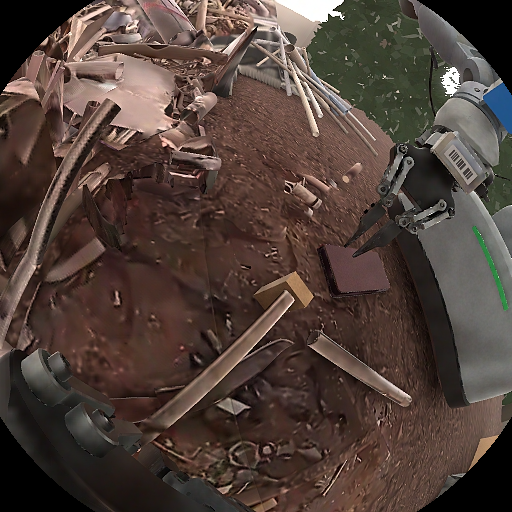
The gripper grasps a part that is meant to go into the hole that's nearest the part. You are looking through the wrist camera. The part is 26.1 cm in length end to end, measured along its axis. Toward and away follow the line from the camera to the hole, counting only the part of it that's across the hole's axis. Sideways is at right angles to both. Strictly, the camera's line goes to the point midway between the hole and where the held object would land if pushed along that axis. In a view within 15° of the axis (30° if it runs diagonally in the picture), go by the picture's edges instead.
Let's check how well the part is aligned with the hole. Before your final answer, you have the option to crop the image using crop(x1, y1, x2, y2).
crop(230, 240, 330, 340)
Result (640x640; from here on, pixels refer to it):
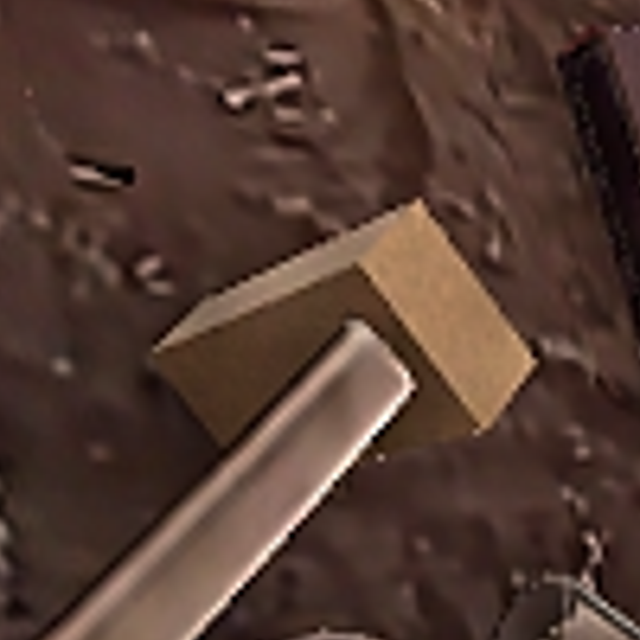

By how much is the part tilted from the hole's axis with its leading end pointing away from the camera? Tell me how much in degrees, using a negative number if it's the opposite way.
0.7

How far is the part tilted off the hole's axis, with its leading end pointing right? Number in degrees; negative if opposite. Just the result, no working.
0.5
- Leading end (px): (381, 353)
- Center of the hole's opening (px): (377, 347)
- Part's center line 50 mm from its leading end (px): (164, 588)
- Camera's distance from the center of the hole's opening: 19.3 cm
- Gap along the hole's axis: 0.8 mm
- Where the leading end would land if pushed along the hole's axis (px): (384, 349)
